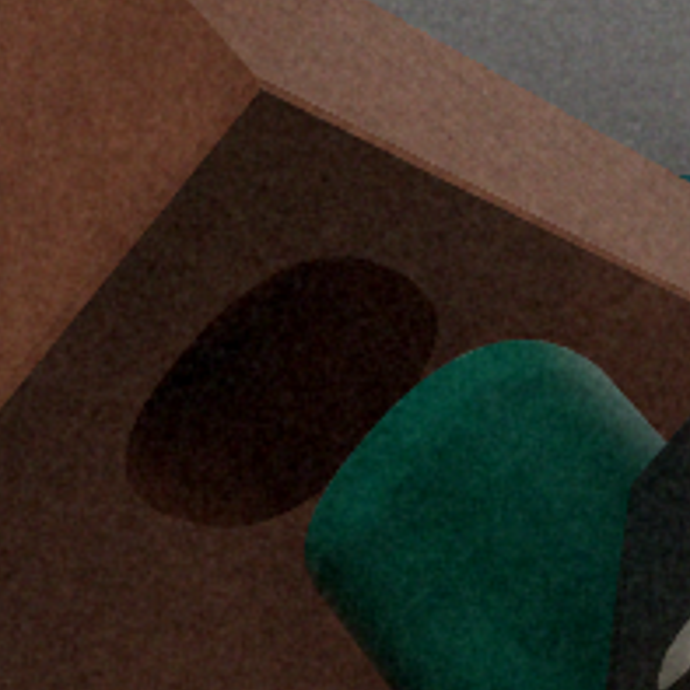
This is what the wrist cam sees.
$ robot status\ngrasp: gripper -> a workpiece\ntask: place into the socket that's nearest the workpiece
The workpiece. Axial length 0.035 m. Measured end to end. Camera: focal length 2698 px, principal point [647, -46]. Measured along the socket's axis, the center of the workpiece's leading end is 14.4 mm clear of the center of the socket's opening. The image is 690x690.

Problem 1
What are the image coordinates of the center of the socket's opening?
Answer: [286, 395]
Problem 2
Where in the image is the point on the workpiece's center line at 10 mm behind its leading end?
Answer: [564, 604]
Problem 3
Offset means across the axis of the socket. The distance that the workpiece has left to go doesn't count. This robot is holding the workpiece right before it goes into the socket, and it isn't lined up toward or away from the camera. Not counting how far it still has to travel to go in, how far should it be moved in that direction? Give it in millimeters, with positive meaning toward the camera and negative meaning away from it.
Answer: -4.0 mm
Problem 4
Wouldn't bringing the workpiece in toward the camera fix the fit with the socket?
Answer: No
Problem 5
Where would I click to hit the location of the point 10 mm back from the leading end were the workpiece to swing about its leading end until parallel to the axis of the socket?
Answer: [566, 604]
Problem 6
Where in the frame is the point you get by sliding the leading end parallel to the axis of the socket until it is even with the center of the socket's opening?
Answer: [323, 311]
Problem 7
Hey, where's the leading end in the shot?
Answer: [460, 476]
